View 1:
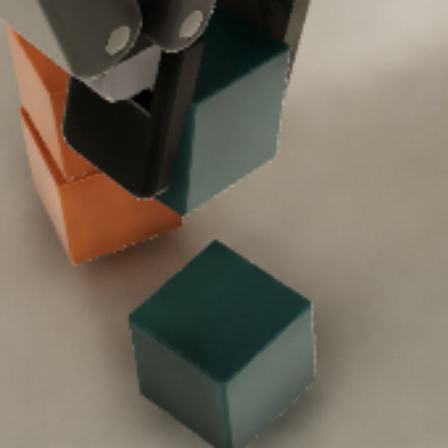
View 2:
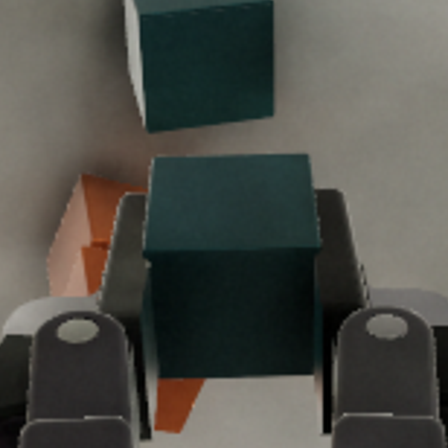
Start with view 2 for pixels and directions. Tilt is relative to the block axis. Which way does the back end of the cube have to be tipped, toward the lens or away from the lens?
Away from the lens

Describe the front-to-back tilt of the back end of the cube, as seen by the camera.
Leaning toward the camera

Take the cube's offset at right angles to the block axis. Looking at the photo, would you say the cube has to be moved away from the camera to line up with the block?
No

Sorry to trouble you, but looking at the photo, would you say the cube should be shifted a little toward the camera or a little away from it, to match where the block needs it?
toward

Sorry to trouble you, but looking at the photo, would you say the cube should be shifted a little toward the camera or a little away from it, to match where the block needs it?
toward

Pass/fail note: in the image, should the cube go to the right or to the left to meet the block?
To the right

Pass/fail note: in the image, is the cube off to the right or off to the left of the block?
Off to the left

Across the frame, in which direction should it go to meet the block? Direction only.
right

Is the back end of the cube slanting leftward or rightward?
It slants leftward.

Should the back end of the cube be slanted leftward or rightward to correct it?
It should be slanted rightward.

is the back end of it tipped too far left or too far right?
left
